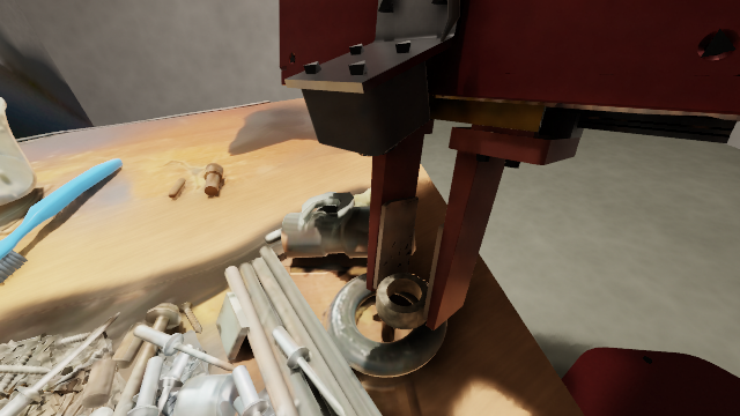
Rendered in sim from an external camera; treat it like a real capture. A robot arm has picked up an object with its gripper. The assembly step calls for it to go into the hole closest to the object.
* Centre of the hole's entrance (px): (385, 308)
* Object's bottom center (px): (403, 305)
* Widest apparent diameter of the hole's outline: 78 px
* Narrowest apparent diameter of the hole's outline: 65 px
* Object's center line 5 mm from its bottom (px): (403, 297)
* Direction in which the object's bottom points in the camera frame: [0.03, 0.82, 0.57]
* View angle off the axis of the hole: 37°
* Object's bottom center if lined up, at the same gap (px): (384, 302)
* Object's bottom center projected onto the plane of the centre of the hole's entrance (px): (403, 310)
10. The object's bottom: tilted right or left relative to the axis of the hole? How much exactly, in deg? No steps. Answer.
Left, 3°
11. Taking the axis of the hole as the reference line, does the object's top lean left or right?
Right
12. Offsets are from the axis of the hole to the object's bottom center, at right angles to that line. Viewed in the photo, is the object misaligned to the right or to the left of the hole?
Right
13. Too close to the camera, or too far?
Too close.
